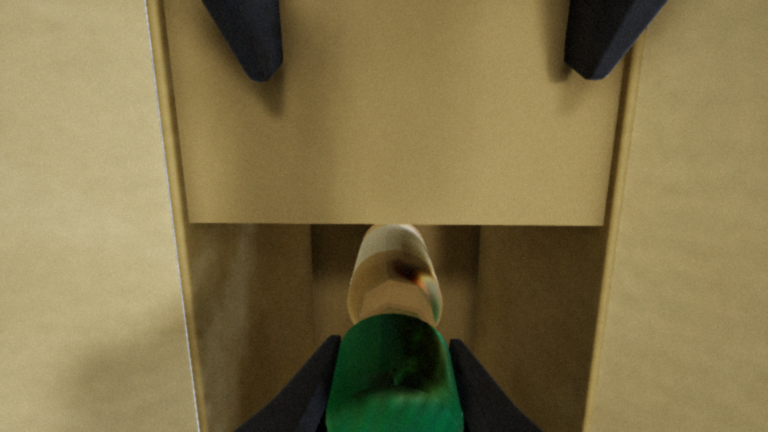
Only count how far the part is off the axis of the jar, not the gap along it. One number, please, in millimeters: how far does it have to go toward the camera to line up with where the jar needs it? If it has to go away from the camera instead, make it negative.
-1.7 mm
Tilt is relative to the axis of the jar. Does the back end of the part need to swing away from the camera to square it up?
No
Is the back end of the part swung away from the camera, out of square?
Yes
